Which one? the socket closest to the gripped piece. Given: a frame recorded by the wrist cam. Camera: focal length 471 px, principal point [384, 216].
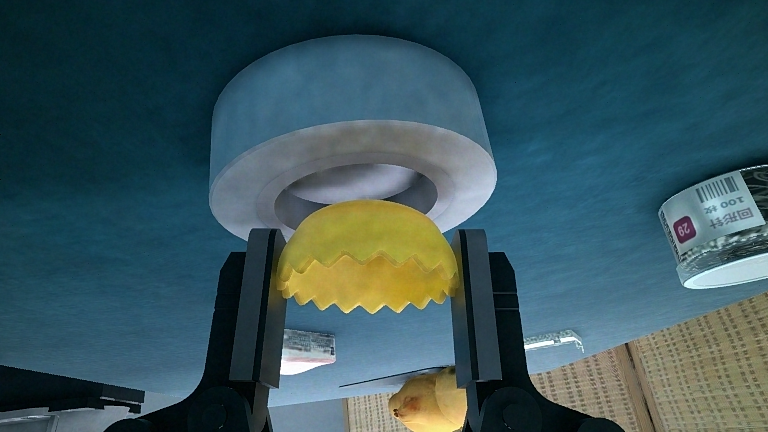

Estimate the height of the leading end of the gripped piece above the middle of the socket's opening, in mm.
5.9

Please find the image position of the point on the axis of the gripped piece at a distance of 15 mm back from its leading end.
[368, 272]

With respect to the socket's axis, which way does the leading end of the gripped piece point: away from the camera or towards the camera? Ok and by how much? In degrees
0°

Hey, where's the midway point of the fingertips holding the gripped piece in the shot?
[368, 256]

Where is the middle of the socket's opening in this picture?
[357, 206]

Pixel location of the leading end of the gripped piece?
[368, 220]

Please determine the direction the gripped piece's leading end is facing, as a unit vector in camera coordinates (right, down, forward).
[0.00, -0.91, 0.42]

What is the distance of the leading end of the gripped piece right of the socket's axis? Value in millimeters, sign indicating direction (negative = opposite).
2.8

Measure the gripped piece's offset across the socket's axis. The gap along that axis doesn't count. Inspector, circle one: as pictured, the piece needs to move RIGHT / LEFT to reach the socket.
Left

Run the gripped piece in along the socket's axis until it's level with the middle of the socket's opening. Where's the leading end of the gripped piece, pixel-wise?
[366, 201]

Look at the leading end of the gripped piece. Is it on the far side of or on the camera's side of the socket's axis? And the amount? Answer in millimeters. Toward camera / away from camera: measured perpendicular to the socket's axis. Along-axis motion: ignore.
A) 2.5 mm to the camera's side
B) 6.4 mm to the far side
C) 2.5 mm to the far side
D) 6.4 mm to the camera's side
A

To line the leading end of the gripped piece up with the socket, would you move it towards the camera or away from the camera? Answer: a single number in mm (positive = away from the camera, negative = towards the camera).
2.5
